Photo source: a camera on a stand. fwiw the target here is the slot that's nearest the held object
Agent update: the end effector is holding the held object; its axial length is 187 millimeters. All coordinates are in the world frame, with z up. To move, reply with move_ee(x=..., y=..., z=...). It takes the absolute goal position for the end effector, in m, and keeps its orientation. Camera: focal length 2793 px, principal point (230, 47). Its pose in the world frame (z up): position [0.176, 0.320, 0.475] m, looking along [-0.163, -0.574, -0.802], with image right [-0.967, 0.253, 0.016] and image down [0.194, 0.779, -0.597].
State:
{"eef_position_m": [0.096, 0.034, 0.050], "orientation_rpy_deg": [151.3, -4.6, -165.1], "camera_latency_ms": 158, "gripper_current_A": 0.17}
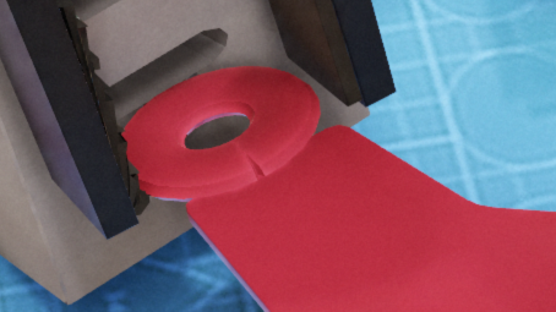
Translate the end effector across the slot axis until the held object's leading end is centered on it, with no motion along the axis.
move_ee(x=0.096, y=0.034, z=0.050)
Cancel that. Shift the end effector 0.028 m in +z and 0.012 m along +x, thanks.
move_ee(x=0.108, y=0.034, z=0.078)
